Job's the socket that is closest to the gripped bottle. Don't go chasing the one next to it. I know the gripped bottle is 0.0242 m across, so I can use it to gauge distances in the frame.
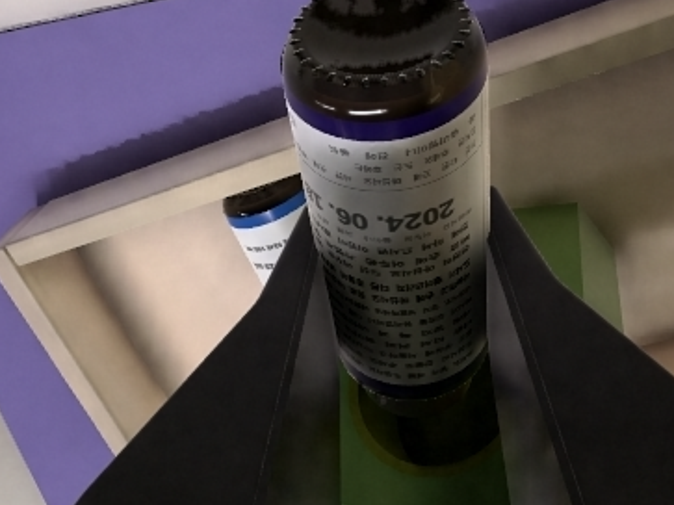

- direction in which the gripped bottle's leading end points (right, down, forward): [0.16, 0.64, 0.75]
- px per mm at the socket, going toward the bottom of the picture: 5.7
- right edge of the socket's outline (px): (519, 368)
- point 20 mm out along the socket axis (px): (390, 344)
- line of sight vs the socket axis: 26 degrees
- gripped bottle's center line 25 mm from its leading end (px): (405, 273)

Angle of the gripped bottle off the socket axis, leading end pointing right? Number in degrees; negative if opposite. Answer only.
-18

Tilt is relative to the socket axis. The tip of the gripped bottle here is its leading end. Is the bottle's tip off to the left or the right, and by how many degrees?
The left, 18°

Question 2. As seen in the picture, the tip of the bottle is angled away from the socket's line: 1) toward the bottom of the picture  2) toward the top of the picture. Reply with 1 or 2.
1

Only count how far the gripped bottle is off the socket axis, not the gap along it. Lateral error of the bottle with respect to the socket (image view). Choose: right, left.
Left

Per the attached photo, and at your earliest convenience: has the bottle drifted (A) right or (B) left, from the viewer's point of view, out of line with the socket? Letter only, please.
B
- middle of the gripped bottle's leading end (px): (416, 369)
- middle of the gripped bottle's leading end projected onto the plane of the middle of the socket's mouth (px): (430, 380)
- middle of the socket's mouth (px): (435, 382)
